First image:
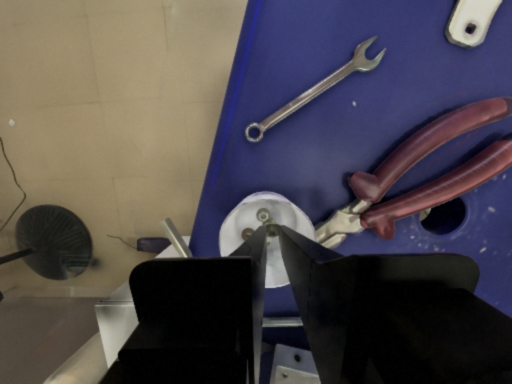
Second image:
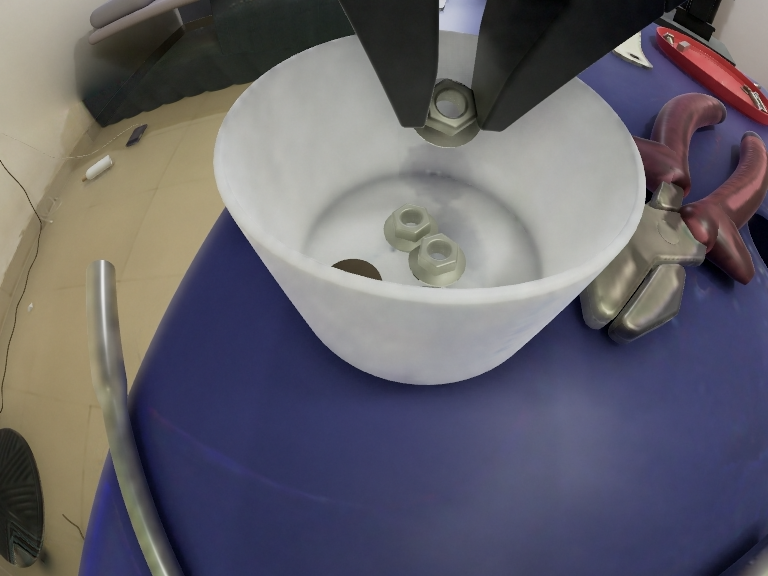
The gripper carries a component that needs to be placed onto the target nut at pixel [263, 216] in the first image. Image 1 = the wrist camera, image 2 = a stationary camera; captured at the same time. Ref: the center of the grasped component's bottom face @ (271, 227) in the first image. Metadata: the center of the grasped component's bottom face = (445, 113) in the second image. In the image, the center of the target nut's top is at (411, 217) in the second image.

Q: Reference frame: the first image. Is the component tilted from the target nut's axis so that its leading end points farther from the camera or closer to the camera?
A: Closer
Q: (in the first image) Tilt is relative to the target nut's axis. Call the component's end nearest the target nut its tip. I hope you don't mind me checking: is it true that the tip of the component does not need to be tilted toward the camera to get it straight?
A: Yes
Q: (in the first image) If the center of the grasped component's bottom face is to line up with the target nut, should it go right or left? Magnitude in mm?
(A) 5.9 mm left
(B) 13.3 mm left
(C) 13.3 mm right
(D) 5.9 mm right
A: A
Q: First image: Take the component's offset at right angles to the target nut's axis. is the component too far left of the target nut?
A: no
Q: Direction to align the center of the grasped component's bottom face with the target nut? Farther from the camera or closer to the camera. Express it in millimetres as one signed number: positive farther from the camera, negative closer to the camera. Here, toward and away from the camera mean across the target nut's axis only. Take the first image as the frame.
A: 0.6
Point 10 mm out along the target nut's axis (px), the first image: (263, 220)
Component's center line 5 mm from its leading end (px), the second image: (450, 103)
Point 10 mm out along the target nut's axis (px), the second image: (412, 188)
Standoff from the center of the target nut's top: 29.5 mm
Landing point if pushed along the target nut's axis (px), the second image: (434, 213)
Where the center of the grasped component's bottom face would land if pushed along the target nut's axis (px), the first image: (269, 215)
